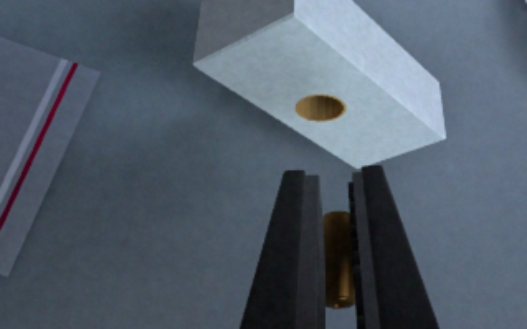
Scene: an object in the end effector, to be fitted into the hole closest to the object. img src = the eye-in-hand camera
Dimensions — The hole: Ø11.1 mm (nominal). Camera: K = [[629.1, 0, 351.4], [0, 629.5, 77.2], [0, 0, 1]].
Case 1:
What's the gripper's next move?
Tilt the object's back end 3° nearer to the camera, pivoting on its leading end. Move the object 4.0 mm to the left and 2.3 mm nearer to the camera. Then slide it straight in.
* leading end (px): (338, 215)
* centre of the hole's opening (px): (320, 108)
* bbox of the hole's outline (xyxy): [297, 95, 343, 120]
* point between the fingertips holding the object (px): (336, 219)
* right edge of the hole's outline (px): (343, 108)
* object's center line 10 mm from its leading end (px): (338, 259)
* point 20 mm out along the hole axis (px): (320, 183)
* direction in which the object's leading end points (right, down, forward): [-0.02, -0.85, 0.53]
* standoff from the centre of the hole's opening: 26.7 mm
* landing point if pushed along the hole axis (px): (336, 113)
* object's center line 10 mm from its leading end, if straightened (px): (338, 259)
